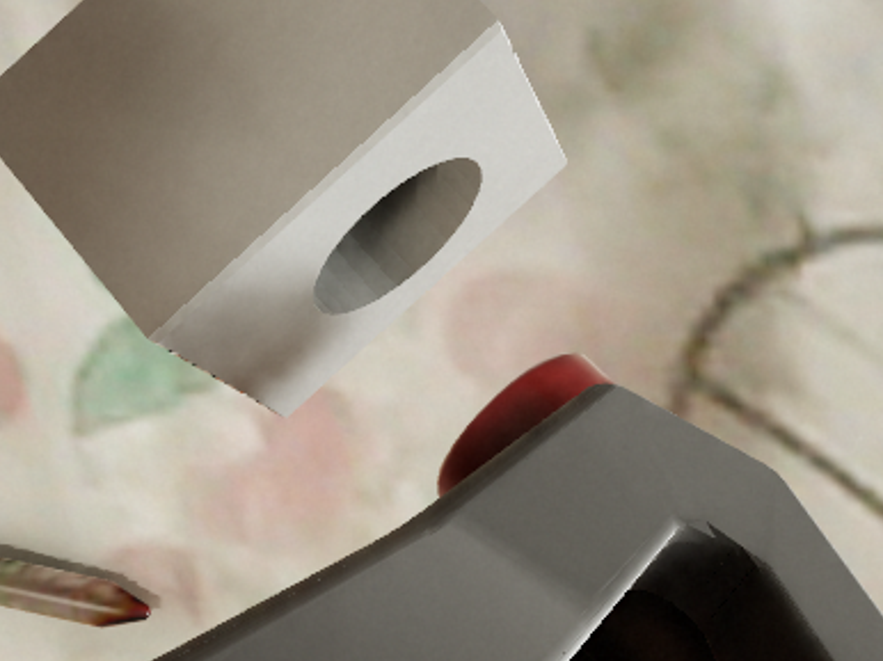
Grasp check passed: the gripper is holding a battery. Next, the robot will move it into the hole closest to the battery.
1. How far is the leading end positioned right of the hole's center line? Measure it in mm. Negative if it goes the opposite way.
-3.1
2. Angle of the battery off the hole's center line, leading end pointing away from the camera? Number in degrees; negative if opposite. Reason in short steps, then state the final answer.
If it were straight, the battery would be seen about 75° from end-on
It's seen about 74° from end-on
Its rear end leans 75 - 74 = 1° toward the camera, so its leading end points away from the camera
Answer: 1
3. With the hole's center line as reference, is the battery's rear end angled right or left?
Right
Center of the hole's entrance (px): (399, 238)
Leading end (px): (494, 410)
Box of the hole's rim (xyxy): [313, 157, 481, 314]
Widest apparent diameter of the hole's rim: 217 px
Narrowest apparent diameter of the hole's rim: 78 px
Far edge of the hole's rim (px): (423, 266)
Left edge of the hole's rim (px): (318, 310)
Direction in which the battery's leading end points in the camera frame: [-0.66, -0.66, 0.36]
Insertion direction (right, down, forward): [-0.62, -0.71, 0.34]
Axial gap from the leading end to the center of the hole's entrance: 14.2 mm
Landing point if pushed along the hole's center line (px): (367, 267)
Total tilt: 3 deg
